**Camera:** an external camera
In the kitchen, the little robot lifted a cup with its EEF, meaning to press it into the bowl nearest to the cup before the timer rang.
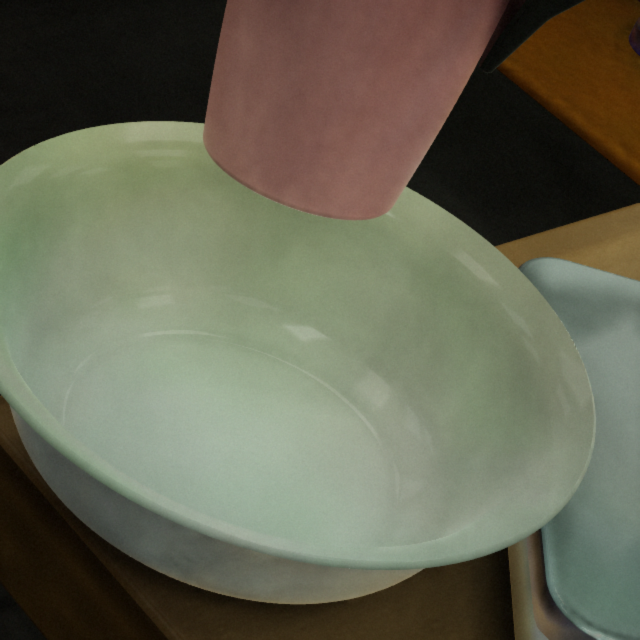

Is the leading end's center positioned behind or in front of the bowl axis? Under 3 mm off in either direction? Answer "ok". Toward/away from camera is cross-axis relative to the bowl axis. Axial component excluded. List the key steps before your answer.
Leading end at (297, 173), bowl at (284, 316)
Gap along the axis ≈ 27.7 mm
Pushed straight in, it lands at (262, 264)
Its miss has a component of 41.1 px away from the viewer
Scale that way ≈ 2.39 px/mm
Offset = 41.1 / 2.39 = 17.2 mm
Answer: Behind
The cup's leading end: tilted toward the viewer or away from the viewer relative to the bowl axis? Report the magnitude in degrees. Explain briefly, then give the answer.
If it were straight, the cup would be seen about 59° from end-on
It's seen about 69° from end-on
Its upper end leans 69 - 59 = 10° away from the viewer, so its leading end points toward the viewer
Answer: Toward, 10°
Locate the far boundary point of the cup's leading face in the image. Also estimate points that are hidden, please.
(310, 141)
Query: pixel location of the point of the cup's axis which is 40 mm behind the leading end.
(355, 18)
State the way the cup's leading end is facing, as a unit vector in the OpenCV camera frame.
[-0.33, 0.84, 0.42]
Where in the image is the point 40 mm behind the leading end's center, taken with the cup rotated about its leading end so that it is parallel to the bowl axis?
(351, 29)
